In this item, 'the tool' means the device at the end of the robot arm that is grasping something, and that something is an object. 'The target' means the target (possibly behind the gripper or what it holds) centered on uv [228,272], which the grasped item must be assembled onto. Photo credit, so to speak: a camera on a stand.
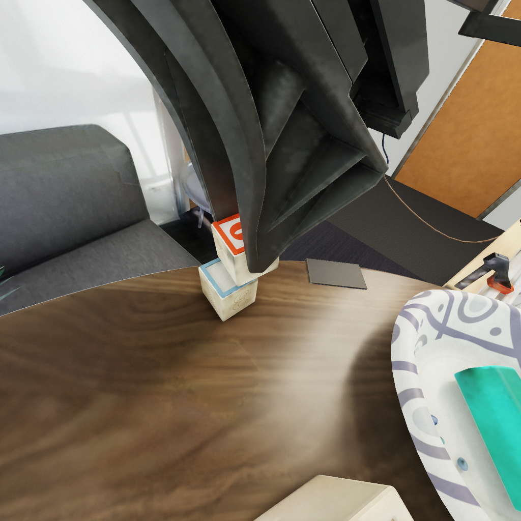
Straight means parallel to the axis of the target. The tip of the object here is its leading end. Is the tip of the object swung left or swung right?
It's swung right.
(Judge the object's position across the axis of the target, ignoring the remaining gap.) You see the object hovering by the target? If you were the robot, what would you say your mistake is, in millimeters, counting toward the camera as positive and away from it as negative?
-7.1 mm
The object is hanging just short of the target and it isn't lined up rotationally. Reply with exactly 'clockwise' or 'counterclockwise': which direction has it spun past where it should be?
clockwise
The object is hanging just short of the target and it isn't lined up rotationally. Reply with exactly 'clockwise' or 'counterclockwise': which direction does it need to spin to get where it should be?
counterclockwise
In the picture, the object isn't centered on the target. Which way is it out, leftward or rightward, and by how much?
Rightward, 11.6 mm
